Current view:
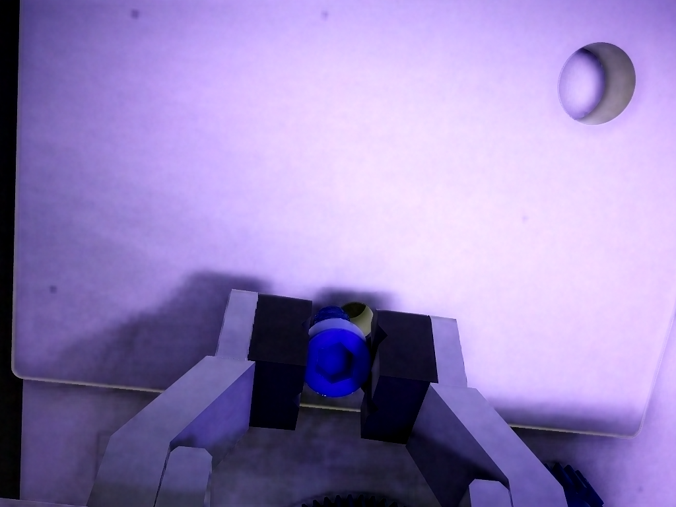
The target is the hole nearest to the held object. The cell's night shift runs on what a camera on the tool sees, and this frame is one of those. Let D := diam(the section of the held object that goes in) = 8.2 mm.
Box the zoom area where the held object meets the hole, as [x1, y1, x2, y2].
[260, 290, 390, 420]
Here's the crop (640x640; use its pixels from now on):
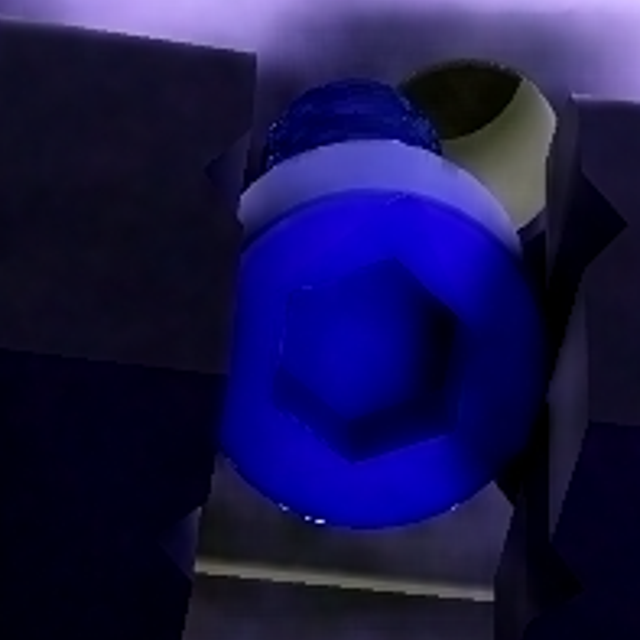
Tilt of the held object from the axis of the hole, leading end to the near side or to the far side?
Far side
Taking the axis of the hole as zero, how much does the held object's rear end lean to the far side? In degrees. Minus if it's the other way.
-7
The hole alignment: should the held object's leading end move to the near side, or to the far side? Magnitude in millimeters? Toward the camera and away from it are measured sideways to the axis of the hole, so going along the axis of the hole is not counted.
2 mm to the far side
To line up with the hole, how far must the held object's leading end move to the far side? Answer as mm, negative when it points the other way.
2
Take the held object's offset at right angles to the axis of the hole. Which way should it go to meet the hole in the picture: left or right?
Right
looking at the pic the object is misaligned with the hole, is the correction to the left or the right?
to the right
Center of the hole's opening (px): [464, 155]
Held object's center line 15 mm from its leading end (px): [364, 257]
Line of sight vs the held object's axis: 14°
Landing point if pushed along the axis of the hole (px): [348, 142]
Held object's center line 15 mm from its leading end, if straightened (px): [375, 301]
